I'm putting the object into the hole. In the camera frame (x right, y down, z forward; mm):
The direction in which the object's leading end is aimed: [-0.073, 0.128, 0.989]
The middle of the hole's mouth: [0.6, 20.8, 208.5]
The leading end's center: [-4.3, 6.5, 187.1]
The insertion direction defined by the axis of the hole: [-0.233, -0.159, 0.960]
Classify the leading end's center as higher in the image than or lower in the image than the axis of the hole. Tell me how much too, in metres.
0.018 m higher
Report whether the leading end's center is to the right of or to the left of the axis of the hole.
Left
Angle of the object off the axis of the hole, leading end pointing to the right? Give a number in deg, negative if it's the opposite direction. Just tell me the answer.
9
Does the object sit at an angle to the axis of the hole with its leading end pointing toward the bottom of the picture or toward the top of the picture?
Down
